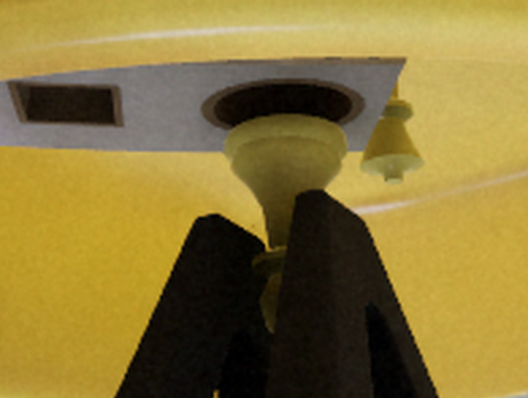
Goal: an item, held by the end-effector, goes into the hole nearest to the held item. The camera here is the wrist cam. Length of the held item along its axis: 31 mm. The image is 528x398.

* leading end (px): (285, 140)
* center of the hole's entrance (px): (282, 109)
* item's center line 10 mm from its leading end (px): (288, 205)
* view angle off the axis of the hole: 68°
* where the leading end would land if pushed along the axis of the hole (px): (284, 121)

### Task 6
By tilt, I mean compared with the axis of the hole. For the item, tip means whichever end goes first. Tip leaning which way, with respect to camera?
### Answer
Away from the camera.

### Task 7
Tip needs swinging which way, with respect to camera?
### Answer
Toward the camera.

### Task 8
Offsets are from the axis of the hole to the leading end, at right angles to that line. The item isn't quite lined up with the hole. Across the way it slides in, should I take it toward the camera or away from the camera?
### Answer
toward
